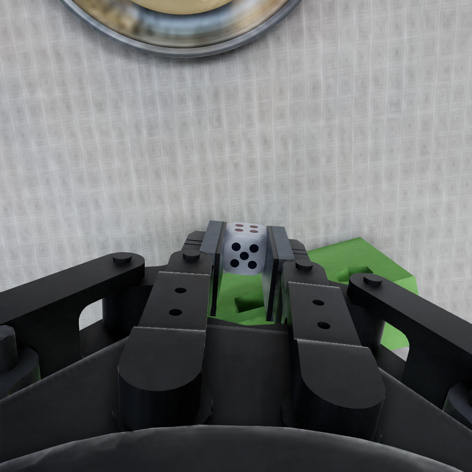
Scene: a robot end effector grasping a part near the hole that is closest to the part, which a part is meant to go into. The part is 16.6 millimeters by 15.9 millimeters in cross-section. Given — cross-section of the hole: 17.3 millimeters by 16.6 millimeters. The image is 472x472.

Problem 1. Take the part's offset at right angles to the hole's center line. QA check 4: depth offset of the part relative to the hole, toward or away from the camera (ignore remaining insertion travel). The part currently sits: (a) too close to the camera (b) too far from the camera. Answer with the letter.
a

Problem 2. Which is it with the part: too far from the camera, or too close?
Too close to the camera, 3.6 mm.

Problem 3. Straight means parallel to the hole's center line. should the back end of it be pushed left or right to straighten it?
left

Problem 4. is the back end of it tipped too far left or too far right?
right

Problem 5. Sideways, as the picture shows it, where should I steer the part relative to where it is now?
Further right

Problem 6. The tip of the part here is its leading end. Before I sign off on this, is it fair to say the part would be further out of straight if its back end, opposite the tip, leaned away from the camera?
No

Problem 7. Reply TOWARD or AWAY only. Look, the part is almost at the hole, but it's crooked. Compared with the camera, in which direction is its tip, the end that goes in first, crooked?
AWAY

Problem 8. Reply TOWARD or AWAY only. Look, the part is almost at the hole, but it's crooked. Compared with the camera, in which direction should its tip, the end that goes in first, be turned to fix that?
TOWARD
